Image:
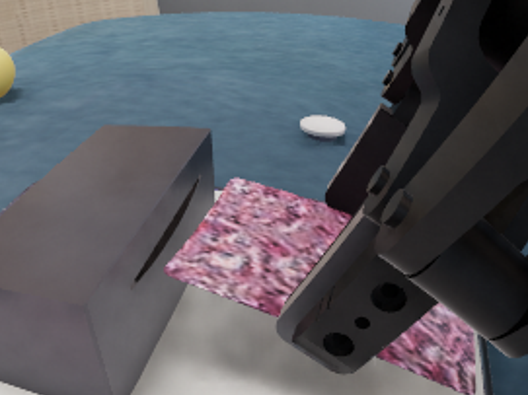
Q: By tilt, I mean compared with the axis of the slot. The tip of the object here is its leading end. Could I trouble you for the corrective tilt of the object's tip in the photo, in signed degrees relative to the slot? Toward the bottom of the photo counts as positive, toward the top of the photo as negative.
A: +9.6°
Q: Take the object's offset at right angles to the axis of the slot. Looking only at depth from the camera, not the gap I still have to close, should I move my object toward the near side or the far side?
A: Toward the far side.
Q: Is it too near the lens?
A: Yes
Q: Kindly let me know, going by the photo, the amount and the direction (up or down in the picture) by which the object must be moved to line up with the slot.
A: Down, 3.0 mm
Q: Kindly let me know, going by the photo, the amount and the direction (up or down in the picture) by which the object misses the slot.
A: Up, 3.0 mm
